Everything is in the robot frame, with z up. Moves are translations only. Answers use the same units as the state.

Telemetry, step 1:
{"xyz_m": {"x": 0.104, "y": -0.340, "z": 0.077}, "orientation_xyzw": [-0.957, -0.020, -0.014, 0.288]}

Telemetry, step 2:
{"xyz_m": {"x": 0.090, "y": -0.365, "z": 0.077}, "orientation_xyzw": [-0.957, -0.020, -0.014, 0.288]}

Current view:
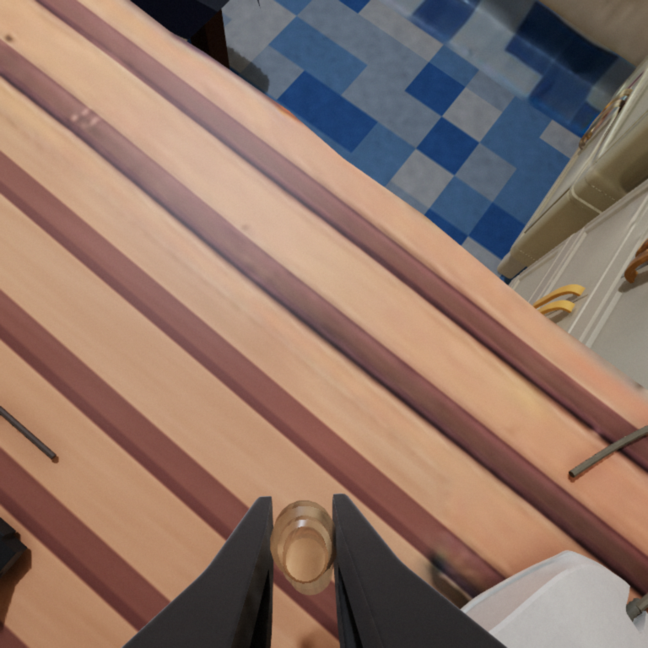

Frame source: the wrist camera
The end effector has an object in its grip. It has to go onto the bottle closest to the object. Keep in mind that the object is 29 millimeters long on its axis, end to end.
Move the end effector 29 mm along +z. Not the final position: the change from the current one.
{"x": 0.000, "y": 0.000, "z": 0.029}
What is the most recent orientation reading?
[-0.957, -0.020, -0.014, 0.288]
